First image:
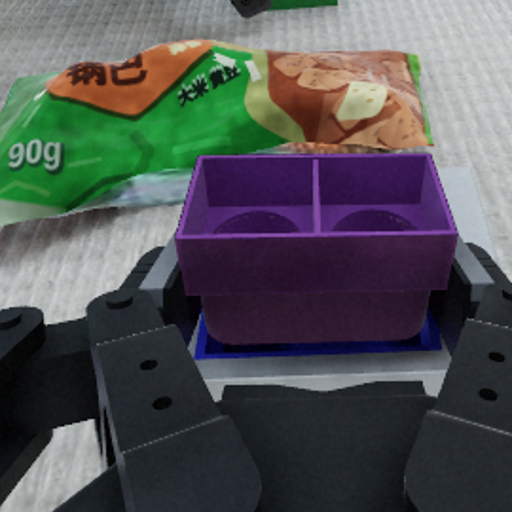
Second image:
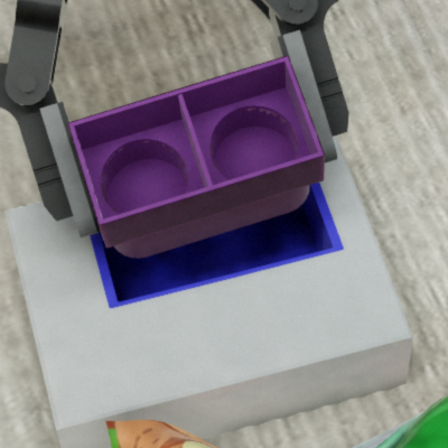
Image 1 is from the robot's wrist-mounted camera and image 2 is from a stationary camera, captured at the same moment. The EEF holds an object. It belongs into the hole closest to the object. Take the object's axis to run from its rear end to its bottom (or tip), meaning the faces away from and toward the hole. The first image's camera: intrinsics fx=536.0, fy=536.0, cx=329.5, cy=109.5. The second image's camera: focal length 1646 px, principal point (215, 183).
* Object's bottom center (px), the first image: (315, 298)
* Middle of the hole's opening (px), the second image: (211, 228)
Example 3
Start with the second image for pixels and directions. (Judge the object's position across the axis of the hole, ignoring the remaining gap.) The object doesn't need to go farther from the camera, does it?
No, it doesn't.
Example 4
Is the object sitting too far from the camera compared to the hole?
Yes
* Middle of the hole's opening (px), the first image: (317, 296)
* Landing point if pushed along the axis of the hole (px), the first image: (318, 316)
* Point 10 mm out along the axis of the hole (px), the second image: (210, 210)
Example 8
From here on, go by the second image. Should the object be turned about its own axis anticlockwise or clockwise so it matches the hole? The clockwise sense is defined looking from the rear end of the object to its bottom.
Clockwise
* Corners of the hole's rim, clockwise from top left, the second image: (92, 209), (300, 157), (333, 248), (118, 302)
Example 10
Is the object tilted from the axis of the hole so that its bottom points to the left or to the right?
Right
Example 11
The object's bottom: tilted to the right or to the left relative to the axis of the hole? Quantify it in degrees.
Right, 2°
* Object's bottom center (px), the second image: (203, 191)
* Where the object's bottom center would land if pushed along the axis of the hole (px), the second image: (205, 210)
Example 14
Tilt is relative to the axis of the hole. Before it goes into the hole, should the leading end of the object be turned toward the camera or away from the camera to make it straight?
toward
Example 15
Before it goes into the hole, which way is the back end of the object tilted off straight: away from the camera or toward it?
The back end is tilted 11° toward the camera.
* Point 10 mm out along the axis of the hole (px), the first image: (315, 278)
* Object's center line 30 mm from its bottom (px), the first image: (316, 219)
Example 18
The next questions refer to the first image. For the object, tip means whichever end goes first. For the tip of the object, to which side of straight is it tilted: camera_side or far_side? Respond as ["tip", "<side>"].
["tip", "camera_side"]
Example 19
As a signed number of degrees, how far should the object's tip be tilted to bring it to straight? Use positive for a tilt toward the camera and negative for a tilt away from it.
-10°
